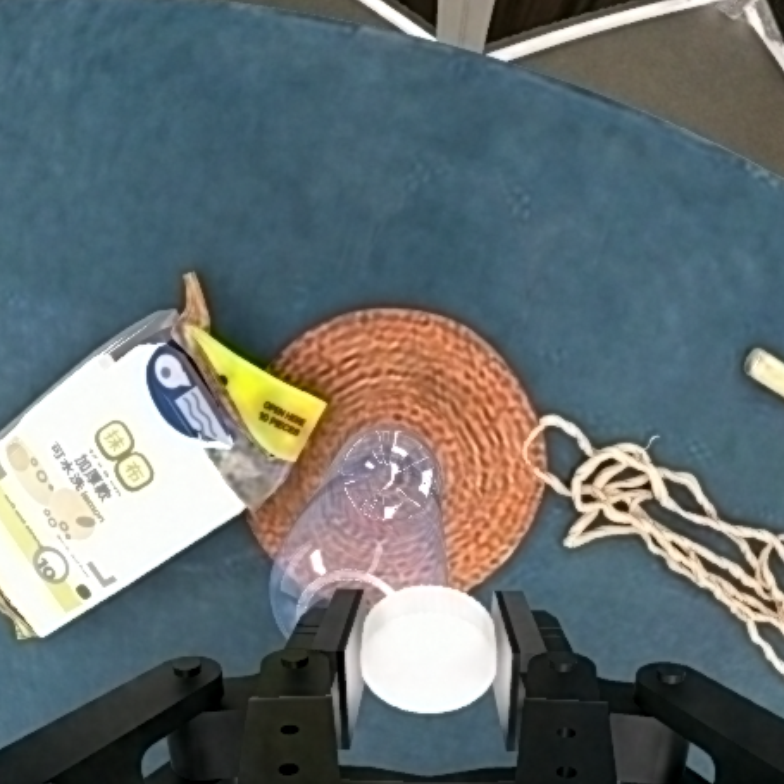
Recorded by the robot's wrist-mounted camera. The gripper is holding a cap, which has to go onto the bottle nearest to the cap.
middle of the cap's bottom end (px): (429,637)
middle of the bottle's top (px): (350,621)
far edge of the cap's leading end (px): (420,684)
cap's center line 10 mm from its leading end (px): (428,666)
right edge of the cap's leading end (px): (494,643)
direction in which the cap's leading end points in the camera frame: [-0.03, -0.45, 0.89]
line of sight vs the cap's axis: 41°
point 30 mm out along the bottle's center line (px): (337,680)
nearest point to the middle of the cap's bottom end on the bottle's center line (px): (341,664)
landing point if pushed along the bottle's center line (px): (428,597)
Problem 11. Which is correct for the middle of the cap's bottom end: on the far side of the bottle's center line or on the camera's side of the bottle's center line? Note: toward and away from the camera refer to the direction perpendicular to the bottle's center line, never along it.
camera's side
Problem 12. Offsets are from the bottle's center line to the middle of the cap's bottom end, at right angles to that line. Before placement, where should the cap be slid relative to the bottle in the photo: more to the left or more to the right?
It should be slid more to the left.
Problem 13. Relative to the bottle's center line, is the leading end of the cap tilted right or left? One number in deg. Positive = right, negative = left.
-1
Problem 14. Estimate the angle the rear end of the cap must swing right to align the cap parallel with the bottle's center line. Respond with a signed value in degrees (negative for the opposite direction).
-1
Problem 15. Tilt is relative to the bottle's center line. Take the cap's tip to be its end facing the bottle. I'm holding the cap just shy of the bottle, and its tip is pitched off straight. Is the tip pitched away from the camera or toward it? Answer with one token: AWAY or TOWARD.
TOWARD
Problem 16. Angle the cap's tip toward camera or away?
away
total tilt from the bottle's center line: 12°
